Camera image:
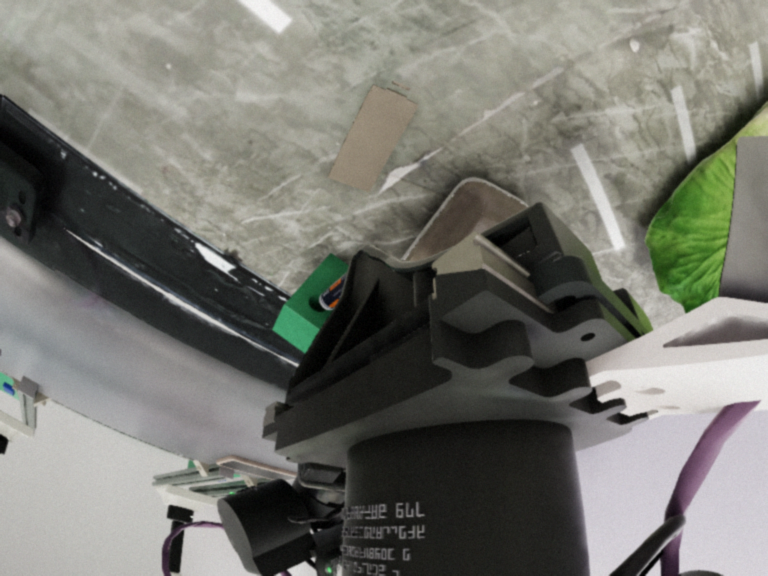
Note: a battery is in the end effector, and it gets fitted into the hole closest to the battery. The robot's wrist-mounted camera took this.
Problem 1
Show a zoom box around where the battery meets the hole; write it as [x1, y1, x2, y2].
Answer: [280, 250, 380, 350]
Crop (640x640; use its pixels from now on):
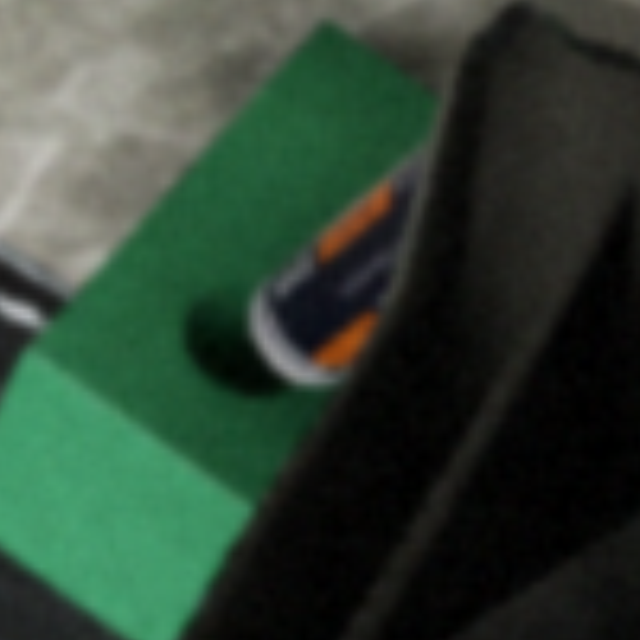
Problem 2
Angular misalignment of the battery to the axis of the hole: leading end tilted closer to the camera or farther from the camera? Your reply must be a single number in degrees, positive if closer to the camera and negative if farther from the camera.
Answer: -3
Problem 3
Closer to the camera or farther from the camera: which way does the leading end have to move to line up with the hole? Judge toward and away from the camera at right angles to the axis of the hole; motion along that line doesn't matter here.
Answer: Closer
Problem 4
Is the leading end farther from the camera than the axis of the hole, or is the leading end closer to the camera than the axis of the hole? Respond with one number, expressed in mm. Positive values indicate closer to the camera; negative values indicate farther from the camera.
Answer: -2.0
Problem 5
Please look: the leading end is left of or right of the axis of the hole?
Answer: Right
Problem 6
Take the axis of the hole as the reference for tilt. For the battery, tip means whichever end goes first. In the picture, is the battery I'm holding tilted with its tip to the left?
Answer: Yes
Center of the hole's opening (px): x=244, y=342
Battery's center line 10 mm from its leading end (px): x=363, y=280
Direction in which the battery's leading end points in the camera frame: [-0.61, 0.43, 0.66]
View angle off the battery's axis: 40°
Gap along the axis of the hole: 2.6 mm
